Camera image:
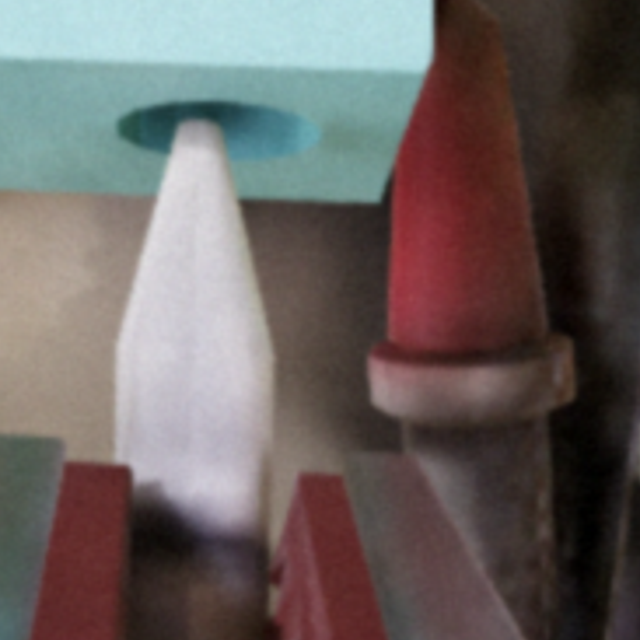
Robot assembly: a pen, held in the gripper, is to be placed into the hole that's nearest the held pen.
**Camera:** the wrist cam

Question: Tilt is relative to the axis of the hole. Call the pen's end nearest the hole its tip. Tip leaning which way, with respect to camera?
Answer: Toward the camera.
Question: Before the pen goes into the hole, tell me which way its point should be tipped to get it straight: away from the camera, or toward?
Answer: Away
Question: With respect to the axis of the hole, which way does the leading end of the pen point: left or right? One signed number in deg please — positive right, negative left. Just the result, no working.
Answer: -1.0
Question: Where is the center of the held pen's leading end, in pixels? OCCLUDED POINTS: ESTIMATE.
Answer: [199, 120]
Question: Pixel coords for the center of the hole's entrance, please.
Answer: [218, 132]
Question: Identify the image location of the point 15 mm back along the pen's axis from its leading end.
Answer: [193, 447]
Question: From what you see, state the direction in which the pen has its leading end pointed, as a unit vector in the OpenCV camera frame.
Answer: [0.02, -1.00, -0.06]
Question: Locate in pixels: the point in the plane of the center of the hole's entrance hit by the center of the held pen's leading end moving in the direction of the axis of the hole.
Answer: [200, 112]
